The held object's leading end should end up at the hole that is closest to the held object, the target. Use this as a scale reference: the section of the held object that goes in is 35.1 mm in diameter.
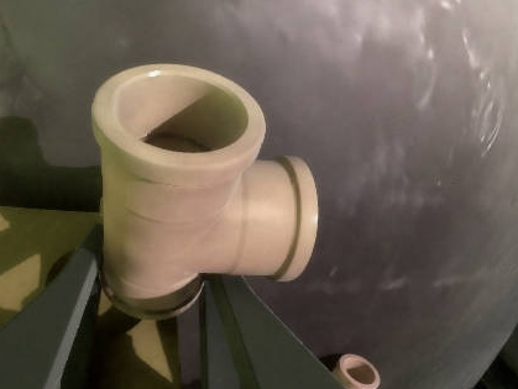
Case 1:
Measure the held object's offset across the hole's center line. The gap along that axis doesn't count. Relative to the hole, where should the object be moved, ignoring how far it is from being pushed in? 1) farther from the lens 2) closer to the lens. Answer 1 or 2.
1
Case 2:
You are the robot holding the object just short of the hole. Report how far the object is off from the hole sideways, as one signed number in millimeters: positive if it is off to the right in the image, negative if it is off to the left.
+18.5 mm
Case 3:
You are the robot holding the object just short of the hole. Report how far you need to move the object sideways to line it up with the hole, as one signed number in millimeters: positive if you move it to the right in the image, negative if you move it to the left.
-18.5 mm
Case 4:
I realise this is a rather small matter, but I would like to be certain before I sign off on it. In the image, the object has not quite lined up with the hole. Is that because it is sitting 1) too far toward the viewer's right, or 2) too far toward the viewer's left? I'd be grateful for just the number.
1
